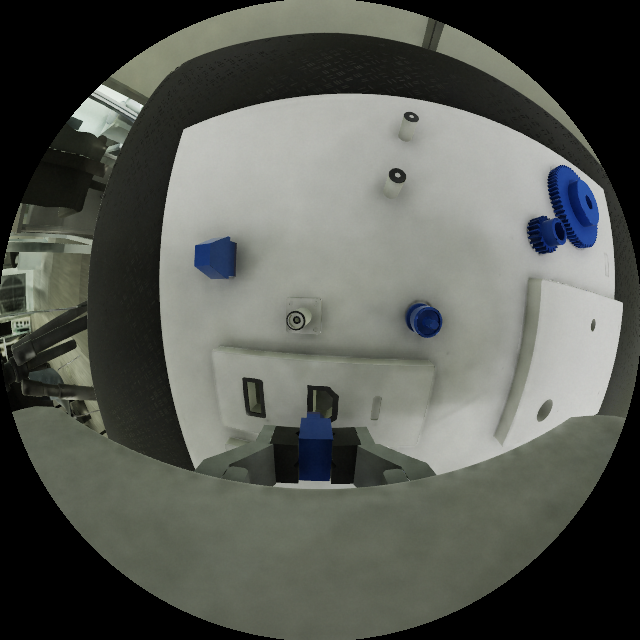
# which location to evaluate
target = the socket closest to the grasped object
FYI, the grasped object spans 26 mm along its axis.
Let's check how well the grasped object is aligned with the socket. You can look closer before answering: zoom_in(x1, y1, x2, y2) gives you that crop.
zoom_in(250, 360, 370, 480)
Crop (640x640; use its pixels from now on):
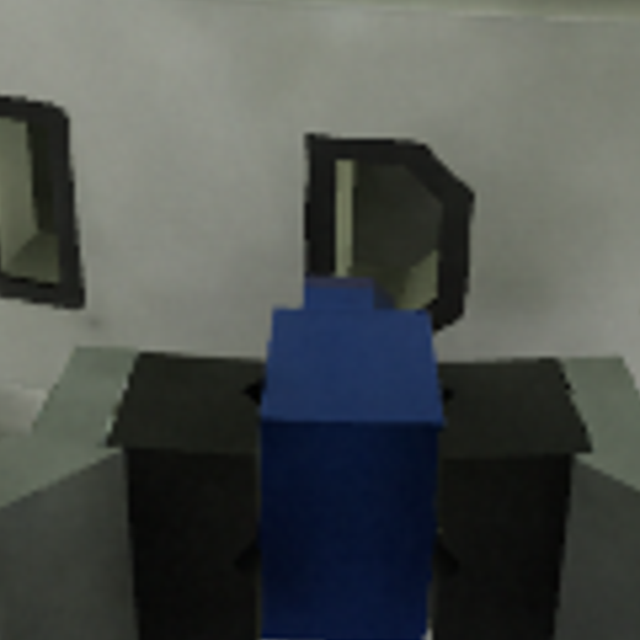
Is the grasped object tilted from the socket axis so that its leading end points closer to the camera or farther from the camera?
Farther
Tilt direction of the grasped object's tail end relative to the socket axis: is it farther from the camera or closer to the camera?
Closer
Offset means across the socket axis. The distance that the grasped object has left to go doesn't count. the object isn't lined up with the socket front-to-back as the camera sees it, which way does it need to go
forward, toward the camera
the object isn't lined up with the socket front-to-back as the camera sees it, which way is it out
back, away from the camera
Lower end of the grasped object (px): x=347, y=358
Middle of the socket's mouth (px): x=386, y=249
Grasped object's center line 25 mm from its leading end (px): x=346, y=533
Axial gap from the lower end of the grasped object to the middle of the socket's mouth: 12 mm
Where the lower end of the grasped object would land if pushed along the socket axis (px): x=367, y=286
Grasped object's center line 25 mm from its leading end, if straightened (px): x=290, y=554
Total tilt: 10.6°
